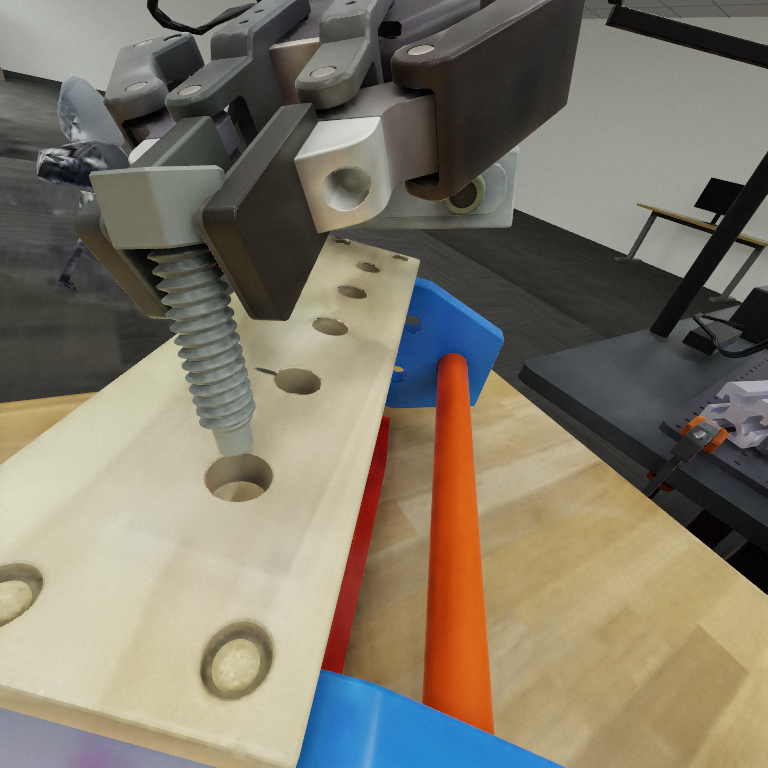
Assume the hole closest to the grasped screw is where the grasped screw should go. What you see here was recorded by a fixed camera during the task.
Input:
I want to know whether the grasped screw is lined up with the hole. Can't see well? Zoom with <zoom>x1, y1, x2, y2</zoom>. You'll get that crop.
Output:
<zoom>70, 200, 400, 530</zoom>
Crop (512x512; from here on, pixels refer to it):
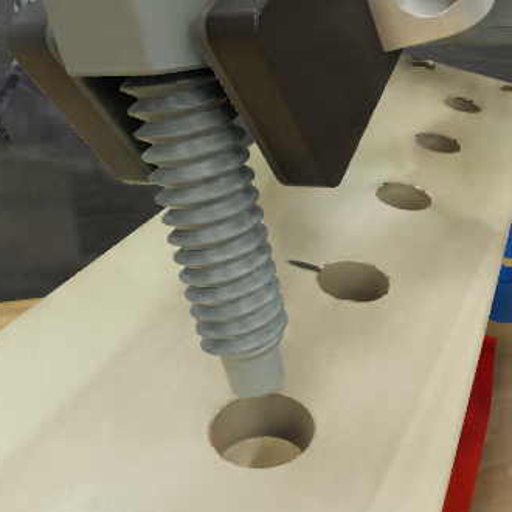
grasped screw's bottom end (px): (259, 383)
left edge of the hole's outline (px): (209, 429)
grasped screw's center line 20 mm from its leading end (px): (222, 248)
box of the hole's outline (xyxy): [210, 391, 314, 467]
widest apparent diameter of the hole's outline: 105 px
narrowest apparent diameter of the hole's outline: 75 px
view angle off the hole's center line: 42°
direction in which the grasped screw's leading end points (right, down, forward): [0.06, 0.89, 0.45]
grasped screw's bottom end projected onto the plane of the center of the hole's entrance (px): (258, 424)
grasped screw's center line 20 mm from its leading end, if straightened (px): (263, 261)
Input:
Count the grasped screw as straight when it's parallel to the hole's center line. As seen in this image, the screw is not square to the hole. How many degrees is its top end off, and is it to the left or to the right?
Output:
14 degrees, to the left
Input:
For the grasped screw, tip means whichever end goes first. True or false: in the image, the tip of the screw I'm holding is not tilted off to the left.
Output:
True
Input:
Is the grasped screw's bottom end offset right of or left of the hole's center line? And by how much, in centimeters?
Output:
0.08 cm left
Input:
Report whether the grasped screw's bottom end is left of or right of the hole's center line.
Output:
left
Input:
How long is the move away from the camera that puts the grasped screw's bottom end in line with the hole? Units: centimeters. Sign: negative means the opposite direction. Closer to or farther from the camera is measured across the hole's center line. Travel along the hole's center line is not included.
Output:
-0.05
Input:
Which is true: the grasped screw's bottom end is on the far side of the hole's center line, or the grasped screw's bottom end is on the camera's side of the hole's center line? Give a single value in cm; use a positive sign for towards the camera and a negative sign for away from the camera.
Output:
-0.05
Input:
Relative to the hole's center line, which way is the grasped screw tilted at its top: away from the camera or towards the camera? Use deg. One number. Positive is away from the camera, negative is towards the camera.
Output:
11
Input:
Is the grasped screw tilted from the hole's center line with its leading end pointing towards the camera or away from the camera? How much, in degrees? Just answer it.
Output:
11° towards
